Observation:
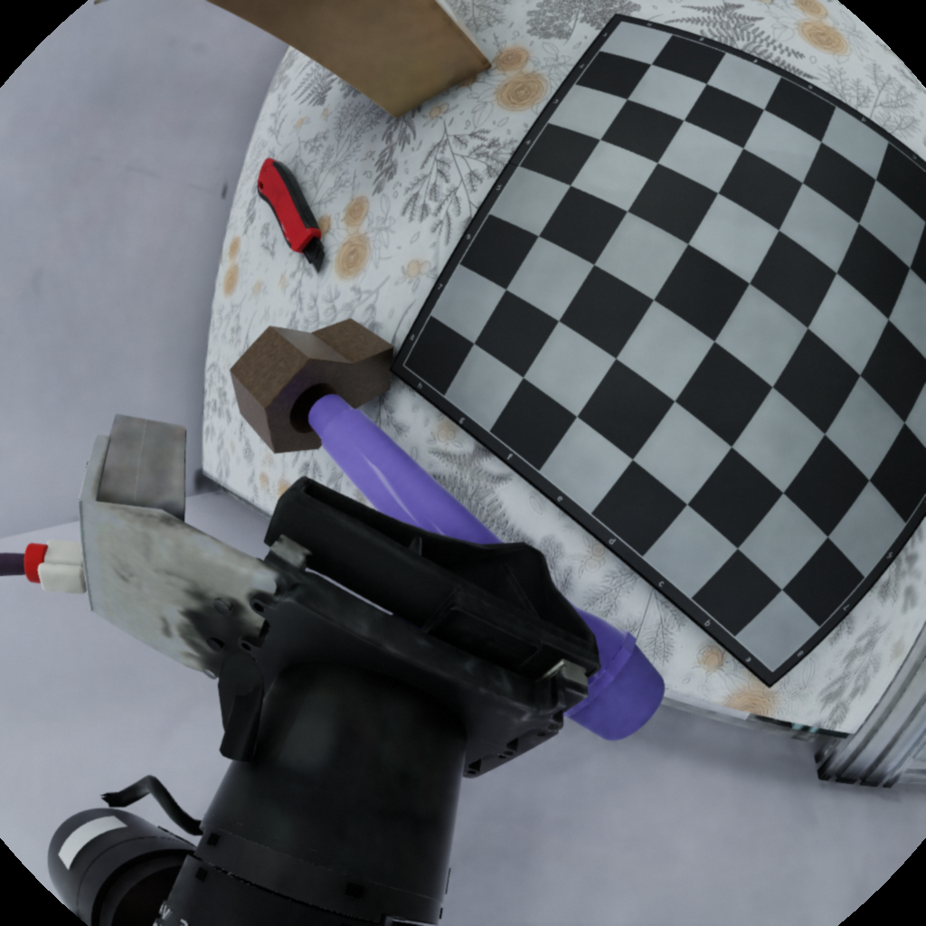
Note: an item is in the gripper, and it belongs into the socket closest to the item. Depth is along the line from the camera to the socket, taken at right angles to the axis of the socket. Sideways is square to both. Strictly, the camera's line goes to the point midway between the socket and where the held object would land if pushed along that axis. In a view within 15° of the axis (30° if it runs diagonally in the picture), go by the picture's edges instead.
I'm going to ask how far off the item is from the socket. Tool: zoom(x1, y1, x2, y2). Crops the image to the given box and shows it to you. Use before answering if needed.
zoom(280, 310, 490, 520)
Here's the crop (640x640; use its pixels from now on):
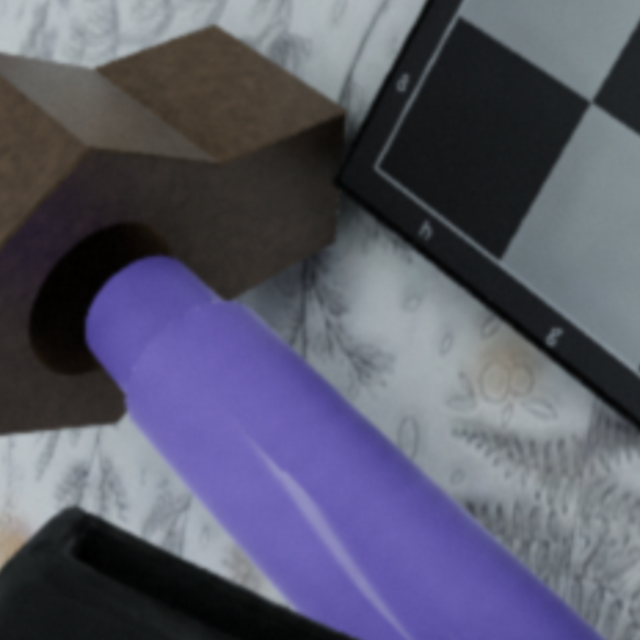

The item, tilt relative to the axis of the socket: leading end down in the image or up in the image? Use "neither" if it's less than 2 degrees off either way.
up

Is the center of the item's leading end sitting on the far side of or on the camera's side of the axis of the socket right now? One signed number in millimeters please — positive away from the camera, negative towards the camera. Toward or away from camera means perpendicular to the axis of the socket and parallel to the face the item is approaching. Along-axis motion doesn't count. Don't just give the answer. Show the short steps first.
Leading end at (136, 306), socket at (103, 300)
Gap along the axis ≈ 7.1 mm
Pushed straight in, it lands at (116, 288)
Its miss has a component of 1.5 px away from the camera
Scale that way ≈ 3.21 px/mm
Offset = 1.5 / 3.21 = 0.5 mm
So: 0.5

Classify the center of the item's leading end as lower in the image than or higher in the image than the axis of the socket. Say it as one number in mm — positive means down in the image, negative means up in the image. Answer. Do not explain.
-3.5
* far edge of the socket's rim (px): (143, 336)
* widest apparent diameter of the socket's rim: 177 px
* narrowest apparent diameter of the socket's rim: 113 px
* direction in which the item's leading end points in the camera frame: [-0.70, -0.63, 0.35]
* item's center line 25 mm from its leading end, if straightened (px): (213, 376)
